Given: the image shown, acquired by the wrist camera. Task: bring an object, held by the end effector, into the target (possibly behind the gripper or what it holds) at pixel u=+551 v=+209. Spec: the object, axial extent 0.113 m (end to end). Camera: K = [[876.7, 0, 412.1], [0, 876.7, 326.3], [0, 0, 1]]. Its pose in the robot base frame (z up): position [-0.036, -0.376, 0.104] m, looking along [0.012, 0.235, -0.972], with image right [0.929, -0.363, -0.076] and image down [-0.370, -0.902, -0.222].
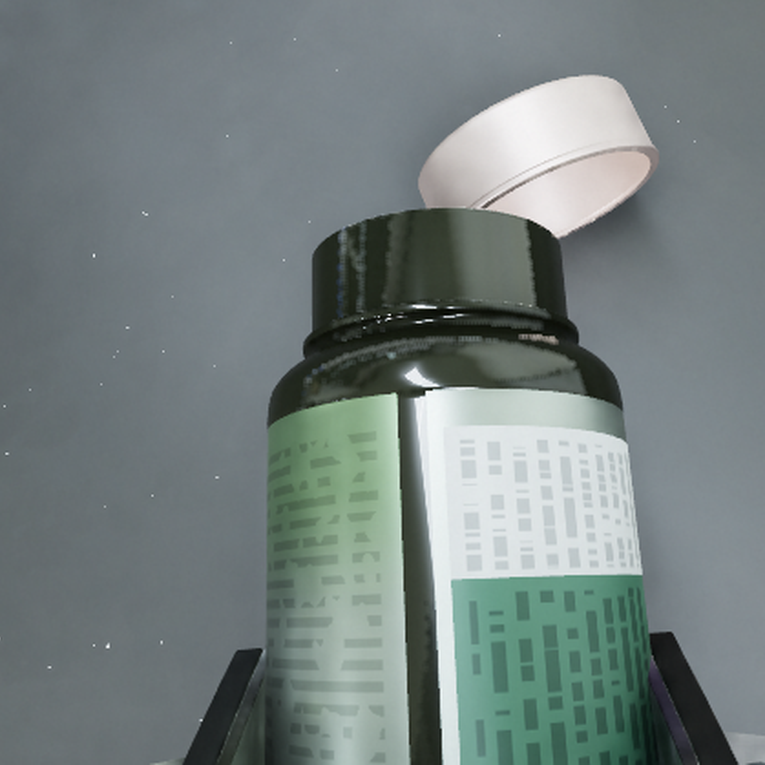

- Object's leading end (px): (436, 259)
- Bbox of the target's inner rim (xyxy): [455, 152, 650, 259]
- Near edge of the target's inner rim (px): (544, 174)
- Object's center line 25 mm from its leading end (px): (442, 385)
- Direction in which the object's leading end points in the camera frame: [-0.04, -0.95, 0.30]
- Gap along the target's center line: 10.9 mm
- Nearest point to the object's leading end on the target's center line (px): (570, 251)
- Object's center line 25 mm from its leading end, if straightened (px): (485, 378)
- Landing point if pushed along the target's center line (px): (415, 210)
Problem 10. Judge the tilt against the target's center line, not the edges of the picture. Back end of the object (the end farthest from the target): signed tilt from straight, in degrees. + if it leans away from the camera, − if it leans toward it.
-7.4°
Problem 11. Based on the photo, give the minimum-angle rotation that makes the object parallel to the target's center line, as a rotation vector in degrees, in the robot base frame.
[4, 0, 19]
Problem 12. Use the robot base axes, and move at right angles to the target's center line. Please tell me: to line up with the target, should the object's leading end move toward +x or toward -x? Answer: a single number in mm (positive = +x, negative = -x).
31.4
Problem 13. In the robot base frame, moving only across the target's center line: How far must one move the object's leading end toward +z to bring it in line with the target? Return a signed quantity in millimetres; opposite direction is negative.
-32.3
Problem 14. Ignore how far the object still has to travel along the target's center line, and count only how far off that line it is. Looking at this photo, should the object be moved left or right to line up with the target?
It should be moved right.
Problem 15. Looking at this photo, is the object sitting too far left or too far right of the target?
It's sitting too far left.
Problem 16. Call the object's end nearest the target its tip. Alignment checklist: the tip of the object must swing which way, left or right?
left
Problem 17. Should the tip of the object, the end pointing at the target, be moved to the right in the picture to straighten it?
No
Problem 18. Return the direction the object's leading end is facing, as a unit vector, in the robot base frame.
[0.32, 0.94, -0.08]
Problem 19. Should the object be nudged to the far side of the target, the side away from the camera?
Yes
